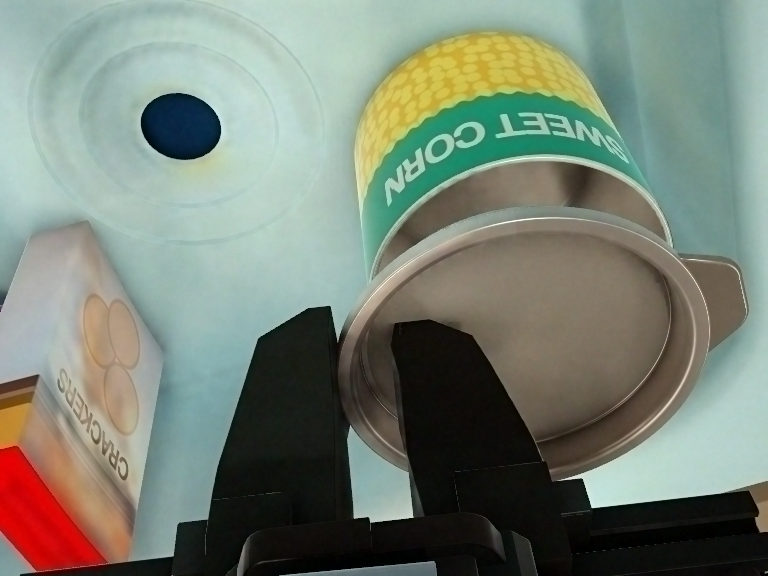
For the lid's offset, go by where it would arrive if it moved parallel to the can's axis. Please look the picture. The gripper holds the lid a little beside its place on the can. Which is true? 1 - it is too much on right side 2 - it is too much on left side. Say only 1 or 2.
2

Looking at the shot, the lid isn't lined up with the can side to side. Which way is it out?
Left

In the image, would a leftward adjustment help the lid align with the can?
No

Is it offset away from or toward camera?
Toward
